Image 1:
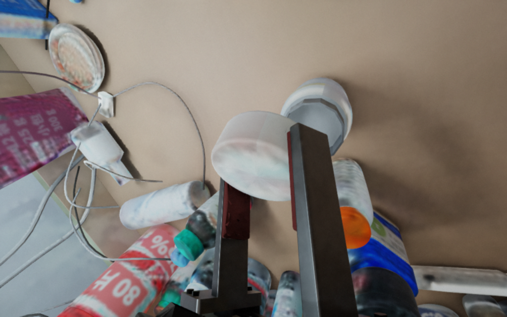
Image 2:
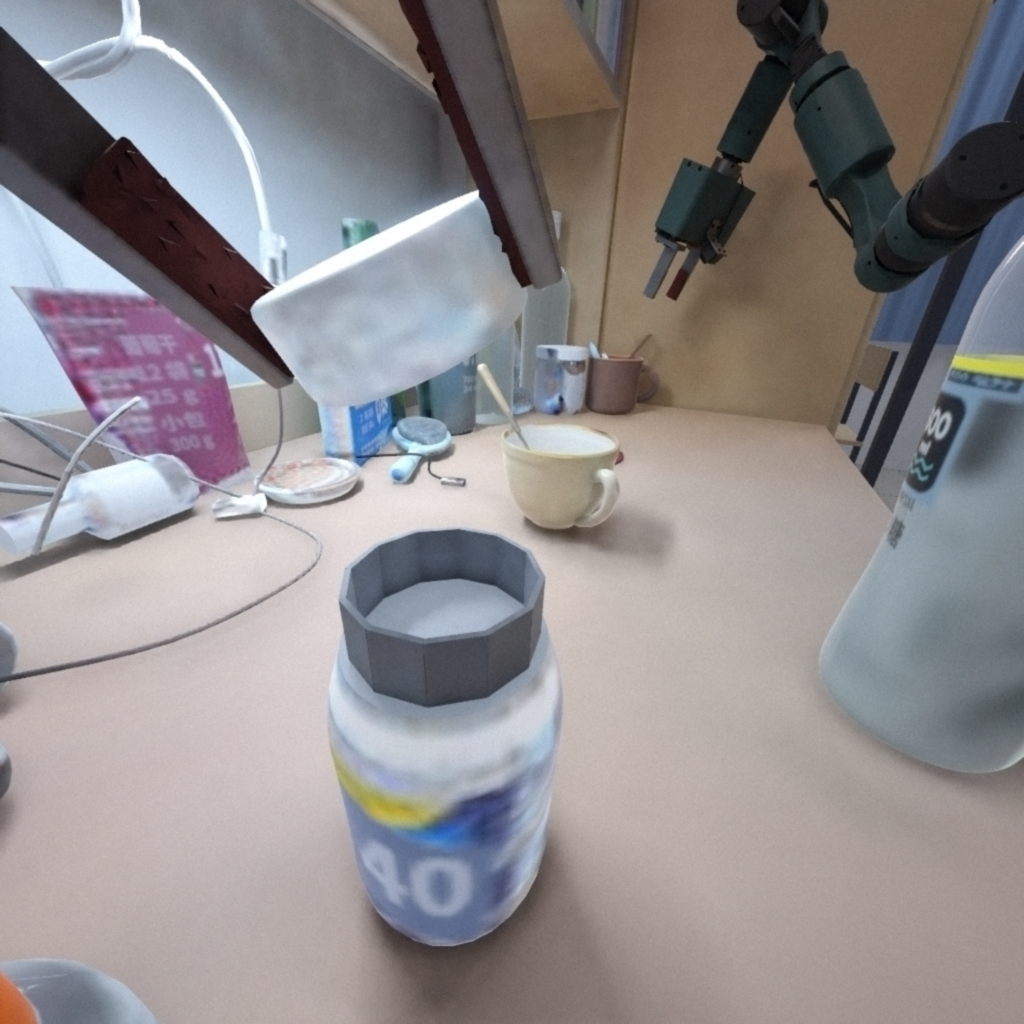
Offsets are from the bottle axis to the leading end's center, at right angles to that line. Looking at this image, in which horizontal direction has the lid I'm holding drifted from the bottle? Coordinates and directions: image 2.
To the left.

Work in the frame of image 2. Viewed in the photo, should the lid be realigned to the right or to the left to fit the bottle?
Right

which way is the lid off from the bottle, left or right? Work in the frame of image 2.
left

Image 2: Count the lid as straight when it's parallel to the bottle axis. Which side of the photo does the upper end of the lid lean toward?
The left.

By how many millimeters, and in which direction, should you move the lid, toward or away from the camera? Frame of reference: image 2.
20.4 mm toward the camera

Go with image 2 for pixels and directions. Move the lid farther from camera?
No

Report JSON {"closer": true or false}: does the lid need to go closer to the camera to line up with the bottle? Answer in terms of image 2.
{"closer": true}

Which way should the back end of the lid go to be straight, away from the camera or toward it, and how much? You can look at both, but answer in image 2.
Away from the camera, 11.1 degrees.

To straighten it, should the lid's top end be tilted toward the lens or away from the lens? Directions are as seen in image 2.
Away from the lens, 11.1 degrees.
